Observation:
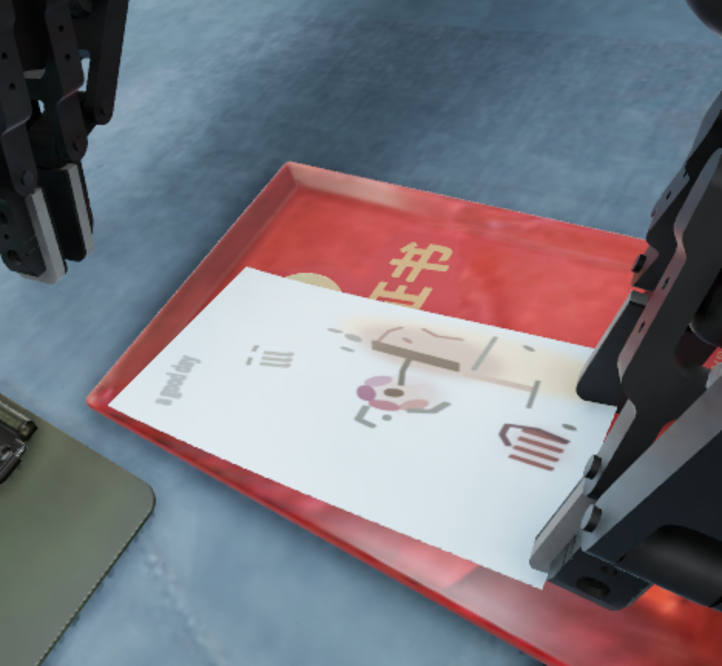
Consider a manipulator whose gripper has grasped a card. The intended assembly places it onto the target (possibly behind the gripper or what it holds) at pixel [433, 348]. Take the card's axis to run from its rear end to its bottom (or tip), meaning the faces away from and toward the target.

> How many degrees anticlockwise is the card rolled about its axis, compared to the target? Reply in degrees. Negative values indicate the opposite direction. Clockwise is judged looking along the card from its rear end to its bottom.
4
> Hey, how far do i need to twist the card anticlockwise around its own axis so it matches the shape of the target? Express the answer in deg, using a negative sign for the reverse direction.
-4
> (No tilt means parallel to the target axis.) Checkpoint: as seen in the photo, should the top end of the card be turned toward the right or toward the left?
left
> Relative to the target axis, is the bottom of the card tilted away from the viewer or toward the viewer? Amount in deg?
toward, 12°
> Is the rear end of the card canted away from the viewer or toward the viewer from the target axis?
away
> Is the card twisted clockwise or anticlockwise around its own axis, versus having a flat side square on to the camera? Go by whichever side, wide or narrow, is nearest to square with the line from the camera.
clockwise
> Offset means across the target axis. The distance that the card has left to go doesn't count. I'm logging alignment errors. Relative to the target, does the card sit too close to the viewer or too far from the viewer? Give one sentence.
It sits too close to the viewer.
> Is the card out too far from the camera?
No
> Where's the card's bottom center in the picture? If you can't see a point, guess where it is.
(404, 404)
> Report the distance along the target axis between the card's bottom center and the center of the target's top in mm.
14.6 mm
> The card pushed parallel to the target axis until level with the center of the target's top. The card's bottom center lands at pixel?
(406, 428)
